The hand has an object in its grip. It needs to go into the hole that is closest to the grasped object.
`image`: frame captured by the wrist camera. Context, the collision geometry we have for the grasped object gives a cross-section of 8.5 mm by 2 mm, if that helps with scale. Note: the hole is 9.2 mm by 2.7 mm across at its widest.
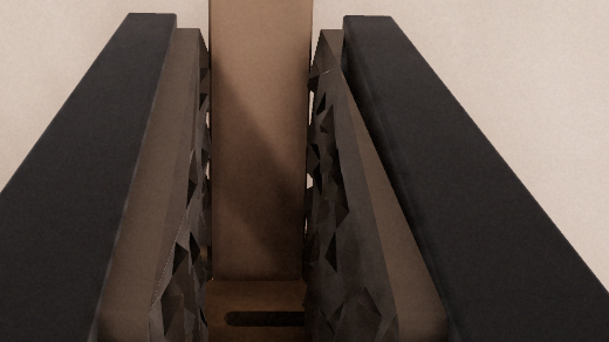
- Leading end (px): (256, 279)
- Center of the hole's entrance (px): (275, 318)
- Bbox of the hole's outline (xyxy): [223, 310, 327, 326]
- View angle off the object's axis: 63.4°
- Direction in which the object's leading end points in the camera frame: [-0.02, 0.94, 0.35]
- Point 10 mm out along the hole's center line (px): (278, 215)
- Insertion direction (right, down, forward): [-0.02, 0.93, 0.37]
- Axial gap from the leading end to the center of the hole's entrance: 3 mm
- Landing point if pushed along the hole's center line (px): (255, 306)
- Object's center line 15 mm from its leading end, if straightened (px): (259, 120)
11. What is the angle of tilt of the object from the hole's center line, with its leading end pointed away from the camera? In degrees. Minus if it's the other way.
-1.2
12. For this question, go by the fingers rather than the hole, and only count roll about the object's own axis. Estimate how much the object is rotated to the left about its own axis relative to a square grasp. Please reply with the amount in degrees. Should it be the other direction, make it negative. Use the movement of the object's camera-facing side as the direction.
-1.6
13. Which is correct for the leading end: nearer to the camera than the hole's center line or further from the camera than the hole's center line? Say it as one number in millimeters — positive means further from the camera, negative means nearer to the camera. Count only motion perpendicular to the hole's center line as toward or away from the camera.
2
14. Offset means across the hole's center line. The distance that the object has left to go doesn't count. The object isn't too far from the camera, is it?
Yes, it is.
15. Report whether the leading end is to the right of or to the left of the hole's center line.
Left
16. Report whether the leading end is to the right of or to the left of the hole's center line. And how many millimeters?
2 mm left
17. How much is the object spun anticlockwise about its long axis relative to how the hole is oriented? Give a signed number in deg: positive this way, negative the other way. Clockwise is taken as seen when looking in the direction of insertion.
1.0
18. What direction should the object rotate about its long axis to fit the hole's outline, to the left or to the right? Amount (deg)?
1.0° left
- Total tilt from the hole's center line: 1.2°
